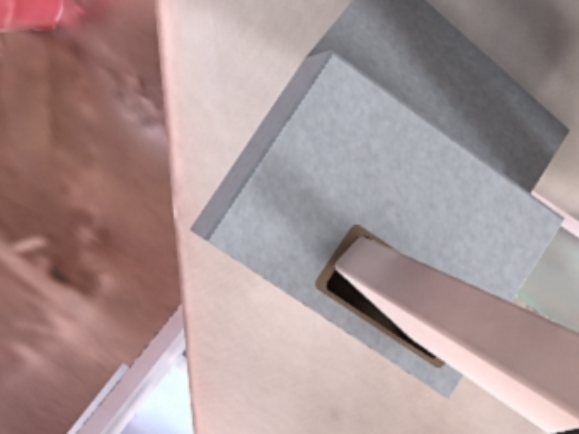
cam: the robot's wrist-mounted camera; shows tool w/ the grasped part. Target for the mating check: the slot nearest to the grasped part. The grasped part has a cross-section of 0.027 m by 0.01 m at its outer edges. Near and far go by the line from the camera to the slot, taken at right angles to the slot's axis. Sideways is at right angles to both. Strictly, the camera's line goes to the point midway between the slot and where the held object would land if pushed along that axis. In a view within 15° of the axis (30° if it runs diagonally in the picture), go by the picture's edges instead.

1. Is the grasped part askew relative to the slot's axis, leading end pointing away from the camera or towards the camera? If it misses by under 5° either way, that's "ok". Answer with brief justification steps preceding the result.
If it were straight, the grasped part would be seen about 16° from end-on
It's seen about 15° from end-on
Its back end leans 16 - 15 = 1° towards the camera, so its leading end points away from the camera
So: ok

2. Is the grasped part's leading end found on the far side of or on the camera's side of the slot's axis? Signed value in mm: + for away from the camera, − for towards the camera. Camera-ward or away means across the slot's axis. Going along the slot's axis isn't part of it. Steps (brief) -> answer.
Leading end at (388, 288), slot at (398, 297)
Gap along the axis ≈ 1.3 mm
Pushed straight in, it lands at (387, 288)
Its miss has a component of 13.5 px towards the camera
Scale that way ≈ 4.13 px/mm
Offset = 13.5 / 4.13 = 3.3 mm
So: -3.3

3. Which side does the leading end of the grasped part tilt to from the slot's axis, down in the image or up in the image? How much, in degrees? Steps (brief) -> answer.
Leading end at (388, 288)
50 mm back along its center line: (447, 322)
If it were straight, that would be at (451, 316)
The difference has a component of 7.5 px down in the image
At about 5.13 px/mm, that's 7.5 / 5.13 = 1.5 mm
Its back end leans asin(1.5 / 50) = 2° that way, so its leading end points up in the image
So: Up, 2°

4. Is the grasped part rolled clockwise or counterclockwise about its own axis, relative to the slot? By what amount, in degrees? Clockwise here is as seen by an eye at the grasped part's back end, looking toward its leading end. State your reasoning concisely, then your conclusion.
Across its leading end, its midline runs from (374, 304) to (403, 272)
Matched to the slot, that would run from (376, 306) to (400, 270)
So it's rolled about 9° clockwise
So: Clockwise, 9°
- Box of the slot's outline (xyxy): [323, 231, 470, 361]
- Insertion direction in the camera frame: [-0.26, -0.08, 0.96]
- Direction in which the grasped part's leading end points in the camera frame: [-0.25, -0.10, 0.96]
